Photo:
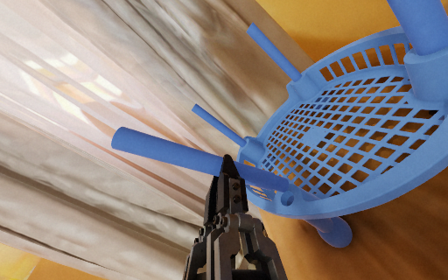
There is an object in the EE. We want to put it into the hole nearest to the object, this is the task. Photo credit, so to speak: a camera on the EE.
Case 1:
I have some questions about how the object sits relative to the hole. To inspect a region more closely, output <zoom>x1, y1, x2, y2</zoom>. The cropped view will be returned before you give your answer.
<zoom>210, 120, 310, 220</zoom>
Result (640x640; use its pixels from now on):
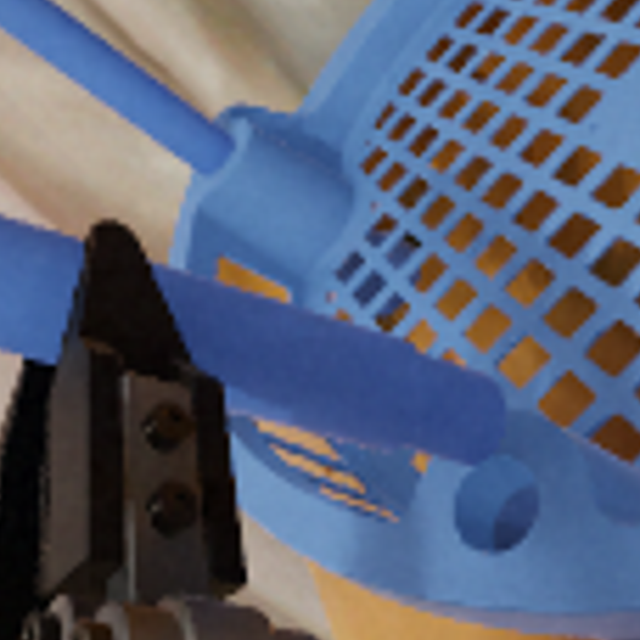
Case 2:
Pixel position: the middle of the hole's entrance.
(493, 503)
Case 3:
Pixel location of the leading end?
(474, 418)
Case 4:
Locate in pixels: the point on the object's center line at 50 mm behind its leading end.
(251, 354)
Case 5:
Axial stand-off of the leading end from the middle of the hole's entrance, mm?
12 mm
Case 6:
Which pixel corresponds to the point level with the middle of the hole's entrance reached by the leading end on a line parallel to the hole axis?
(515, 446)
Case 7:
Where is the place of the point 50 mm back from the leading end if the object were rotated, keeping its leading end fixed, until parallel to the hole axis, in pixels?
(287, 285)
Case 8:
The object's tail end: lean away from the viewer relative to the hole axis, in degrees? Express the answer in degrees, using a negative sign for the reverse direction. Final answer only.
0
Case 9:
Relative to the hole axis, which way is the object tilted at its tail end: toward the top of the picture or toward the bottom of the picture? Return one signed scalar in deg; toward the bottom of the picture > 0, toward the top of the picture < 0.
16
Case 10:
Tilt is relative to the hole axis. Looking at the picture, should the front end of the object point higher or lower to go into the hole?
lower
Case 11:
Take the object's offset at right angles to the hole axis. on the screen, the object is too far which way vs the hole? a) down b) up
b
